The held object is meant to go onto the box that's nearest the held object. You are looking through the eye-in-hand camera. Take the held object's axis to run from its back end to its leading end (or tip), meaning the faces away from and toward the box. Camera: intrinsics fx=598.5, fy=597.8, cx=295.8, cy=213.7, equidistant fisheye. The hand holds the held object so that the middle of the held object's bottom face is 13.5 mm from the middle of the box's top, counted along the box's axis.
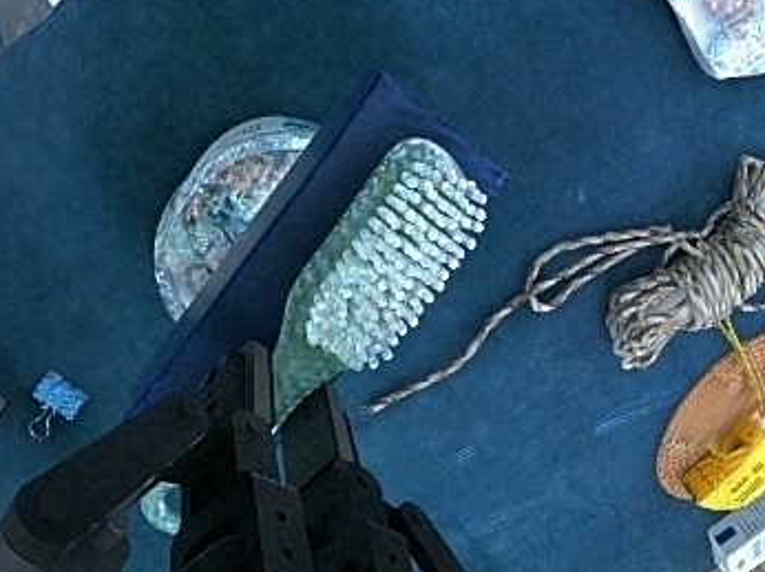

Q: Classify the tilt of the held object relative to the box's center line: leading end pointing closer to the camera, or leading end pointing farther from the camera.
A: farther

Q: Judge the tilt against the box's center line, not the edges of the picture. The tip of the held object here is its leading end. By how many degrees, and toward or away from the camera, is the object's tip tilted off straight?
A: 4 degrees, away from the camera.

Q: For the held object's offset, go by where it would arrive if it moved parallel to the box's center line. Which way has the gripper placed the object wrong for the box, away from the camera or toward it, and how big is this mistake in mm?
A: Away from the camera, 10 mm.

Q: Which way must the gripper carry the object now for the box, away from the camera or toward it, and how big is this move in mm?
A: Toward the camera, 10 mm.

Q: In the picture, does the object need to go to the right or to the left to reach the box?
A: It needs to go to the right.
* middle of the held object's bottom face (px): (291, 369)
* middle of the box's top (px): (298, 319)
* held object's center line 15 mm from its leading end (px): (296, 394)
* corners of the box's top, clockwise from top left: (382, 72), (513, 177), (237, 492), (117, 429)
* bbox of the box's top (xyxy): [117, 72, 513, 492]
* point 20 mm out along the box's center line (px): (300, 351)
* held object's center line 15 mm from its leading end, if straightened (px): (292, 397)
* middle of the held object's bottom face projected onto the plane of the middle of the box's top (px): (291, 347)
